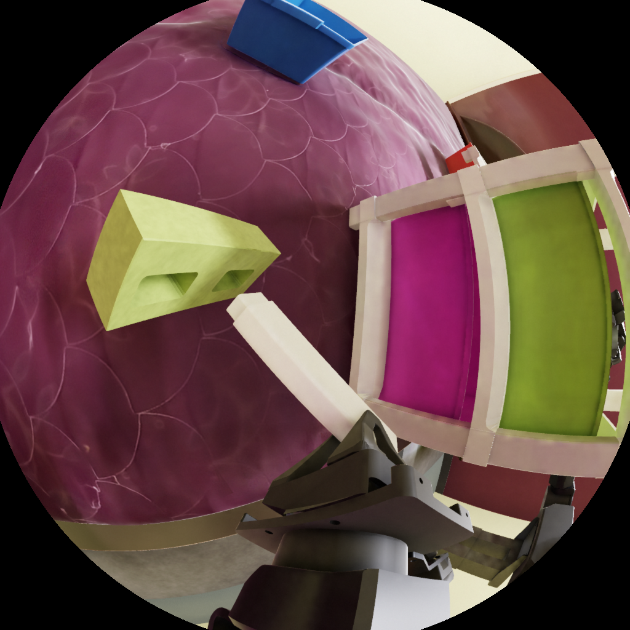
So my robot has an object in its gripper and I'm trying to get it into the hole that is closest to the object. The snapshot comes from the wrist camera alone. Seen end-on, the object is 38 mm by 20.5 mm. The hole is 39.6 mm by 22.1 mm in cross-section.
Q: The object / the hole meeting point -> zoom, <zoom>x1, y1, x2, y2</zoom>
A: <zoom>140, 230, 370, 460</zoom>
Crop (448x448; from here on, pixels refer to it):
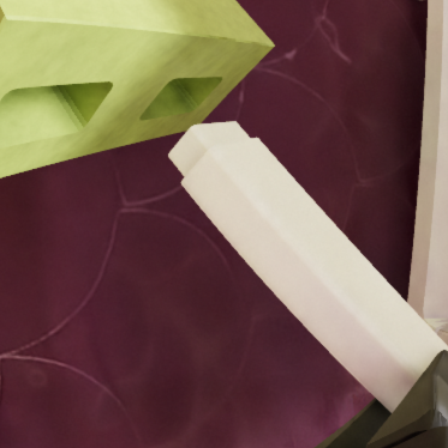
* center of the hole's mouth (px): [183, 97]
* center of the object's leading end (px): [204, 137]
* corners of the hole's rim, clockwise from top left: [171, 78], [225, 76], [193, 111], [136, 121]
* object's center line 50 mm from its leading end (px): [290, 238]
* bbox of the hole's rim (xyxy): [136, 76, 225, 121]
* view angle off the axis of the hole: 70°
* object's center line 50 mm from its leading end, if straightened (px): [288, 240]
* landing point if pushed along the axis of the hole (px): [176, 102]
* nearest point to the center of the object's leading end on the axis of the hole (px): [211, 132]
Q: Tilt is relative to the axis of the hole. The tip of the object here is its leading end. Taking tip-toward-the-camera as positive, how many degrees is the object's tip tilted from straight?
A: -4 degrees
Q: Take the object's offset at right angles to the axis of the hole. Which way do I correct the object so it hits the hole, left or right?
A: right
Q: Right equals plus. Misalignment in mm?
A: -3.4 mm
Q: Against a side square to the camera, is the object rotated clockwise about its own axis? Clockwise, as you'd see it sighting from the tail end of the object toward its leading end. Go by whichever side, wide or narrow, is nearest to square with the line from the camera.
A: no
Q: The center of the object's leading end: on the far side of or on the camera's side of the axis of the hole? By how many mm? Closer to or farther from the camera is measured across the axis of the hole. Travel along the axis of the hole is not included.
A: camera's side, 0.4 mm
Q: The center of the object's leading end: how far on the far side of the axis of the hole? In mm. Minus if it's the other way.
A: -0.4
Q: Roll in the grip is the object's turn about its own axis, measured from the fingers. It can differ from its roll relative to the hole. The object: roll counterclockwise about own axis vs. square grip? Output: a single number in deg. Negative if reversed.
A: -3
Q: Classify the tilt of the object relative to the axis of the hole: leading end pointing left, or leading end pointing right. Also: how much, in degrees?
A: left, 1°
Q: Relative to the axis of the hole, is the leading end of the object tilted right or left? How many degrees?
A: left, 1°
